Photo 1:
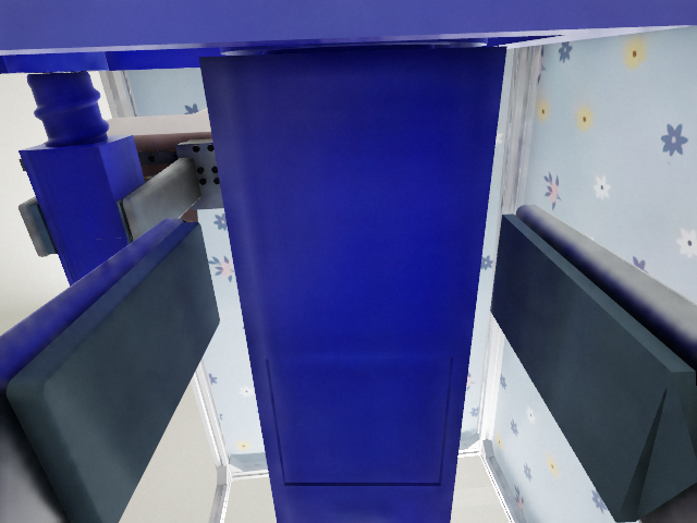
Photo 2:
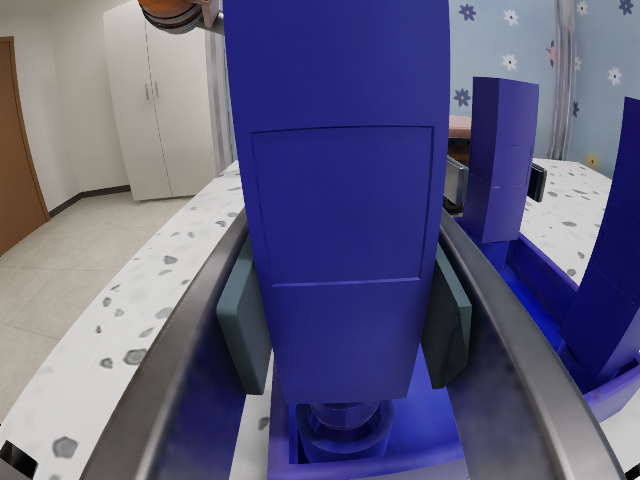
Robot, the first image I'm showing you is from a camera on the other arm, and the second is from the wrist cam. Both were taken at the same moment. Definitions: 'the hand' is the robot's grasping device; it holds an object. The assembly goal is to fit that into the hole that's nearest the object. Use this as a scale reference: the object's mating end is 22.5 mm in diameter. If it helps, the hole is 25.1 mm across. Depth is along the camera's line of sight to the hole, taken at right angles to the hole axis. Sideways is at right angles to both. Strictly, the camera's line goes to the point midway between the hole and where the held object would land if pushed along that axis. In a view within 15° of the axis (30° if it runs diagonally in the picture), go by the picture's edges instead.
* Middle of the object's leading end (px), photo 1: [58, 73]
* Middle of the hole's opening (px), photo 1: [61, 71]
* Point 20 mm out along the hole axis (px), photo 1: [77, 126]
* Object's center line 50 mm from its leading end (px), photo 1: [98, 200]
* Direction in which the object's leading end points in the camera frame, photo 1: [-0.04, -0.90, -0.43]
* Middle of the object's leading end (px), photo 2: [343, 405]
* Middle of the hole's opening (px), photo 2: [344, 410]
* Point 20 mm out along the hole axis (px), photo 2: [344, 375]
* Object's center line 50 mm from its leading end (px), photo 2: [342, 288]
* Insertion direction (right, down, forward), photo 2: [0.06, 0.88, 0.47]
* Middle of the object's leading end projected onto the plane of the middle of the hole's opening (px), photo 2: [343, 405]
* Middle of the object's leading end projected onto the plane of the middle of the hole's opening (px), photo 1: [57, 71]

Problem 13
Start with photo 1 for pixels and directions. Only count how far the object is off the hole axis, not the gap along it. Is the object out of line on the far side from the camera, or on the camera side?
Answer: On the camera side, 1.4 mm.

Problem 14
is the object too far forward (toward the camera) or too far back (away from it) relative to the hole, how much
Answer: too far forward, 1.4 mm

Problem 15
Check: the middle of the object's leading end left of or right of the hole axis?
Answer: Left

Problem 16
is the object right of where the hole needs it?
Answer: no

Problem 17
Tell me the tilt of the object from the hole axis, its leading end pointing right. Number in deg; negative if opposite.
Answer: -0.6
